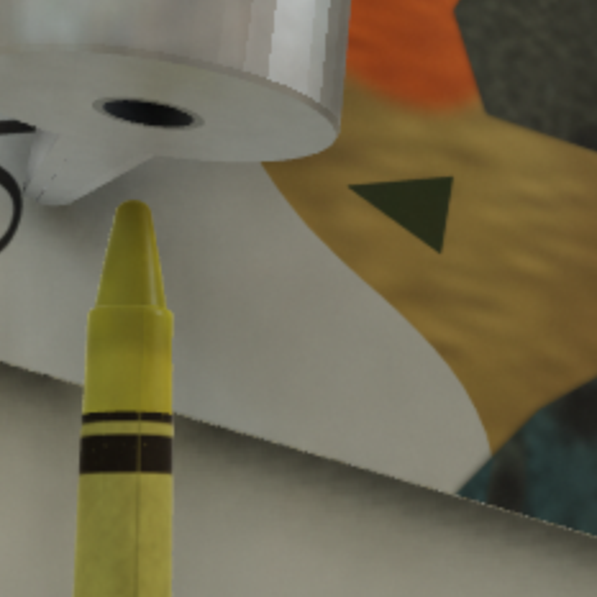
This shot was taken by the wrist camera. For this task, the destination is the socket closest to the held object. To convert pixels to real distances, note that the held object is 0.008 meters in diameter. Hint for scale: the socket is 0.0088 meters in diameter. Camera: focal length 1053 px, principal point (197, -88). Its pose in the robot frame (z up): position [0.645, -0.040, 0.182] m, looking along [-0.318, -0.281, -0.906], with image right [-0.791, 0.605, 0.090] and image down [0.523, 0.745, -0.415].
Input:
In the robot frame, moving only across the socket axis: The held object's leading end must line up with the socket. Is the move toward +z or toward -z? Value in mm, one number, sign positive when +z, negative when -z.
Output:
+4.3
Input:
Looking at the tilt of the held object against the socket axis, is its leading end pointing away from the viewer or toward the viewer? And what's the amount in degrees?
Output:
5.9° away
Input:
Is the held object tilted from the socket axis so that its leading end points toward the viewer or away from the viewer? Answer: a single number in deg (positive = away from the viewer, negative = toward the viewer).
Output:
+5.9
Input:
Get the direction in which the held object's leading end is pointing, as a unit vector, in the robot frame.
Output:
[-0.61, -0.79, -0.10]
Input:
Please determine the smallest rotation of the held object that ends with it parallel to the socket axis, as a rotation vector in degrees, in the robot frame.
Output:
[-4, 4, -8]
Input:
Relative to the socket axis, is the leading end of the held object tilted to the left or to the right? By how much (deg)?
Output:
7.8° left
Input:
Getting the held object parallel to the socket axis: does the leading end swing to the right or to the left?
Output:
Right
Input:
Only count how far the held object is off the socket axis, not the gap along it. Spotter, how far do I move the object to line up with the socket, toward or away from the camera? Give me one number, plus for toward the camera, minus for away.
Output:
+4.3 mm
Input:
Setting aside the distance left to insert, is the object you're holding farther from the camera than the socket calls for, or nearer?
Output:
Farther
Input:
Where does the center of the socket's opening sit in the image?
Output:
(148, 114)
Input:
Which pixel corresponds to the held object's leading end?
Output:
(133, 200)
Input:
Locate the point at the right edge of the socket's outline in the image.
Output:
(193, 121)
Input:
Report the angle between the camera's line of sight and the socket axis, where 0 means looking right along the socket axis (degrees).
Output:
76.0
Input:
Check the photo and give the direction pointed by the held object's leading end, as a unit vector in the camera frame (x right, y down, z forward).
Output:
[0.00, -0.86, 0.51]
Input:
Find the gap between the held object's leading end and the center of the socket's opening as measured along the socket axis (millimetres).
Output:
7.5
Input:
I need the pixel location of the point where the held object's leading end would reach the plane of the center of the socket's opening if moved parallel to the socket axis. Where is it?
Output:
(146, 124)
